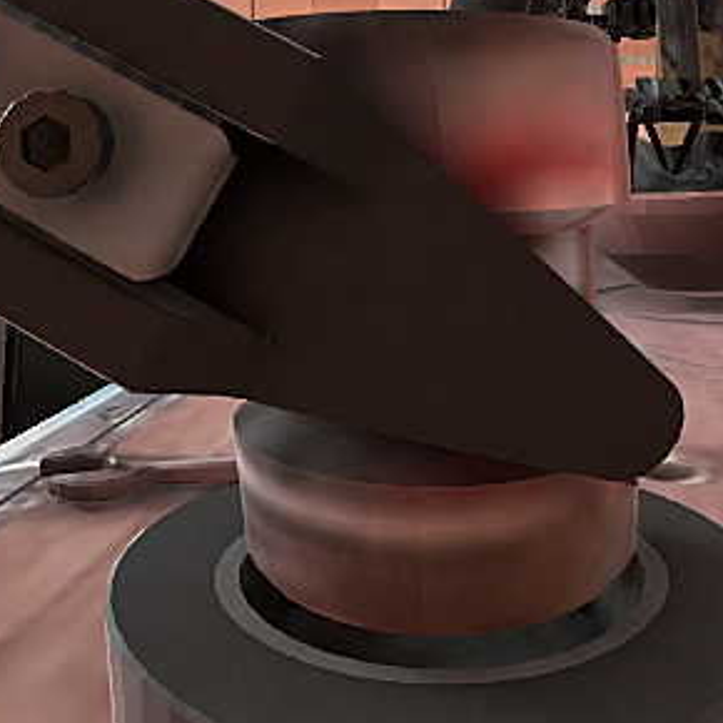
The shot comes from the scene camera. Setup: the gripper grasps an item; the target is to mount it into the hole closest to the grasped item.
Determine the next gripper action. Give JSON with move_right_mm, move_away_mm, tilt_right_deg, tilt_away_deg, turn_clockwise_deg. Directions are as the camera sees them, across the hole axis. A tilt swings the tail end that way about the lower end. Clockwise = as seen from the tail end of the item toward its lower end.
{"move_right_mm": 0.3, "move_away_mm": -0.3, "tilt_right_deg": 0, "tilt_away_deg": 1, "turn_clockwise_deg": 0}
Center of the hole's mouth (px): [444, 568]
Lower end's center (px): [442, 545]
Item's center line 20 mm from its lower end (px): [451, 332]
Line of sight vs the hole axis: 63°
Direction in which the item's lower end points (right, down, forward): [0.02, 1.00, 0.06]
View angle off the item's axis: 63°
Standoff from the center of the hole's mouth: 2 mm
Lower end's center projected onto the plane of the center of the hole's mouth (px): [441, 567]
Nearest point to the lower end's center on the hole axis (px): [446, 547]
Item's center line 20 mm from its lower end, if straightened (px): [452, 330]
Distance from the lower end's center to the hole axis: 0 mm
